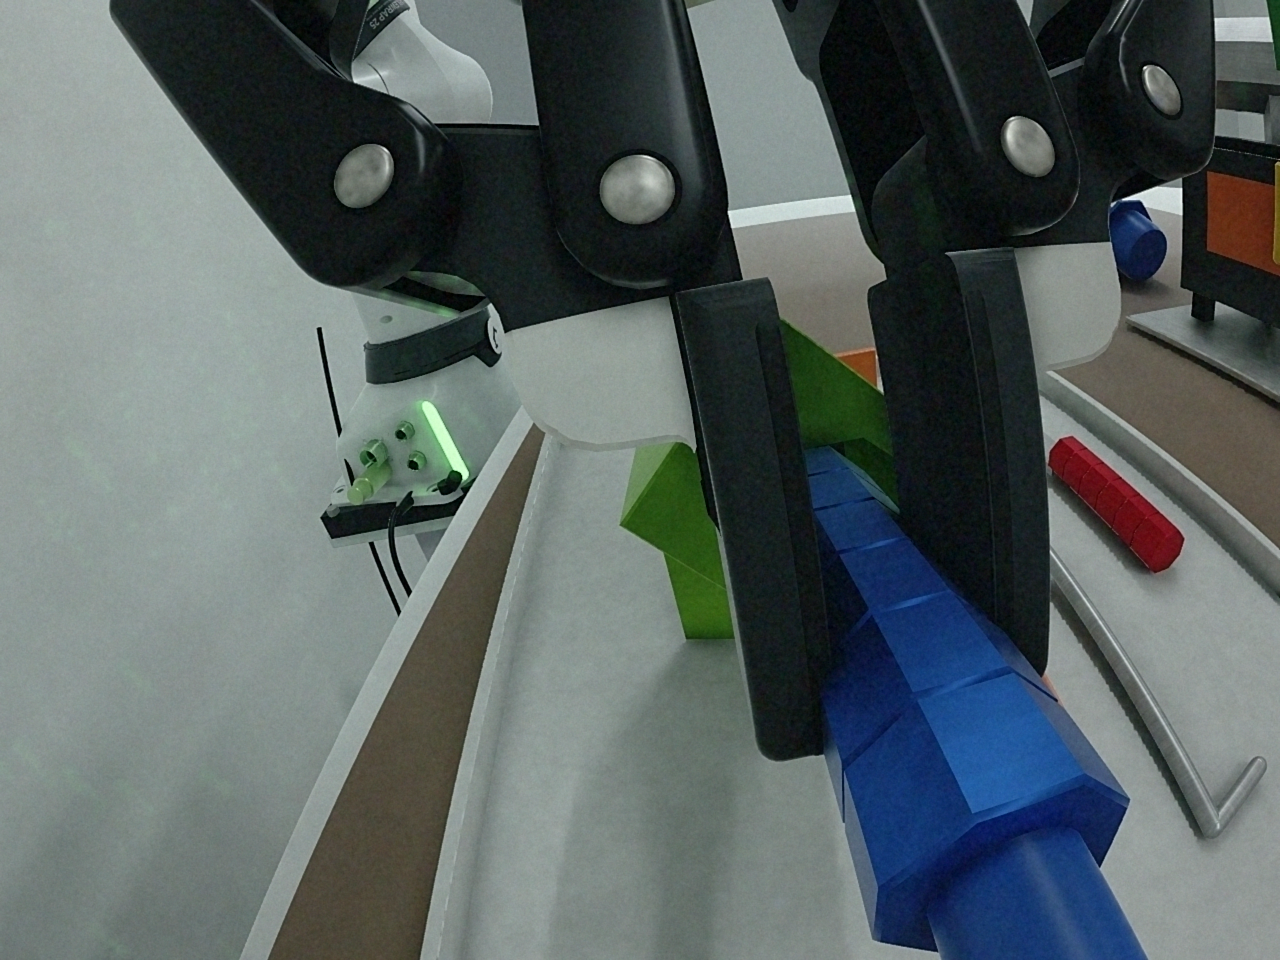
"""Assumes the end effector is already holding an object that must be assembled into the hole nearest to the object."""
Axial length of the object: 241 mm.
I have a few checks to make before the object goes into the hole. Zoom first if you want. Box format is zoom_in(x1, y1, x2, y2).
zoom_in(580, 280, 1030, 730)
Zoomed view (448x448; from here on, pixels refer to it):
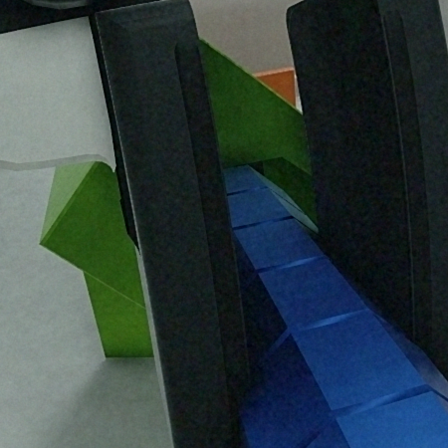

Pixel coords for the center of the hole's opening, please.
(269, 224)

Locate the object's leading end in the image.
(230, 223)

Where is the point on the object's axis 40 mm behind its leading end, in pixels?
(329, 402)

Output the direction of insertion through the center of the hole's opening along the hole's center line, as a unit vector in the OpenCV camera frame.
[0.04, -0.26, 0.97]

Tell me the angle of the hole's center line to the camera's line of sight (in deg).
24 degrees

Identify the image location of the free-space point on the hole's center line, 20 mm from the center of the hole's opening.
(318, 277)

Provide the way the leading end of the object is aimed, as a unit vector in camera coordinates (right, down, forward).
[0.04, -0.33, 0.94]

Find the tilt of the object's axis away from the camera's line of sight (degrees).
25 degrees

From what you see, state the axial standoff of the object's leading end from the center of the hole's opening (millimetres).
1 mm

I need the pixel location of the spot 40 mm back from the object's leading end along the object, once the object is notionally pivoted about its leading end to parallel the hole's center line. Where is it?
(339, 372)

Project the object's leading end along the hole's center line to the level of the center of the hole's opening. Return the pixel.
(228, 220)

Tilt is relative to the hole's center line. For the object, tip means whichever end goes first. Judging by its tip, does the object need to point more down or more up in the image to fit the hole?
down

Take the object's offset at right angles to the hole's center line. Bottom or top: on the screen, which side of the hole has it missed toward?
top

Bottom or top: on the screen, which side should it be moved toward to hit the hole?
bottom
